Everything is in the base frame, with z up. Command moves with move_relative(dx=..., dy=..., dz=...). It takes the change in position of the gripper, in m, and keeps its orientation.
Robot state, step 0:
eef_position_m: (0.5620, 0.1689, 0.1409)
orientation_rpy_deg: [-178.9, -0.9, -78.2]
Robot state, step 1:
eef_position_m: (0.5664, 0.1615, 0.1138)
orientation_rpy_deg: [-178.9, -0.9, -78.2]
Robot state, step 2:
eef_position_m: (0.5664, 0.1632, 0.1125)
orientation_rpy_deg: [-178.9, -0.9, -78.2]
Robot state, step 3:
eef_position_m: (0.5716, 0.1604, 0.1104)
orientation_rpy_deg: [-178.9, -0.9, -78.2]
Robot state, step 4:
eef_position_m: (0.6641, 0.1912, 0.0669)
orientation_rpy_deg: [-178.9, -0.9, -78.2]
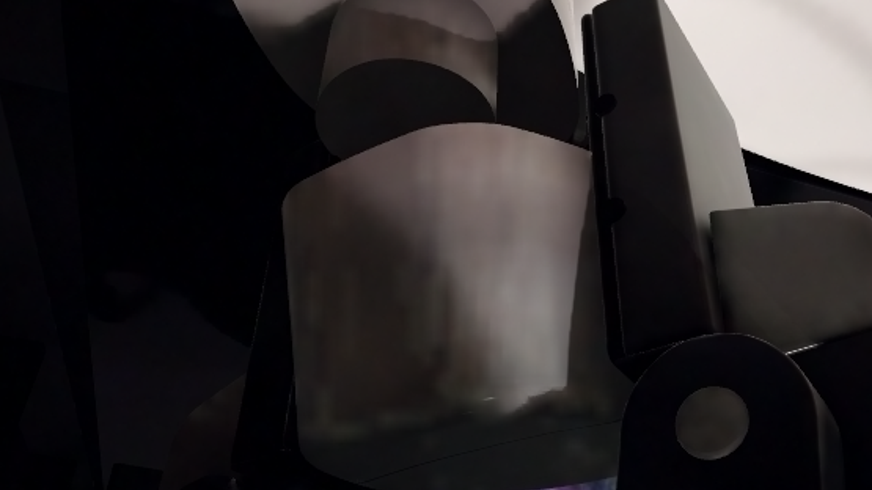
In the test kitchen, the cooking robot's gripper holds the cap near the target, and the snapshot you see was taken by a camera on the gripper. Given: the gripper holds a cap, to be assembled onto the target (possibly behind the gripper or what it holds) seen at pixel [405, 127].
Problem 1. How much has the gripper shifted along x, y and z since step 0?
(0.1021, 0.0223, -0.0740)
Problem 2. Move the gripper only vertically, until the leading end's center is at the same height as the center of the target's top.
move_relative(dx=0.0000, dy=0.0000, dz=-0.0108)
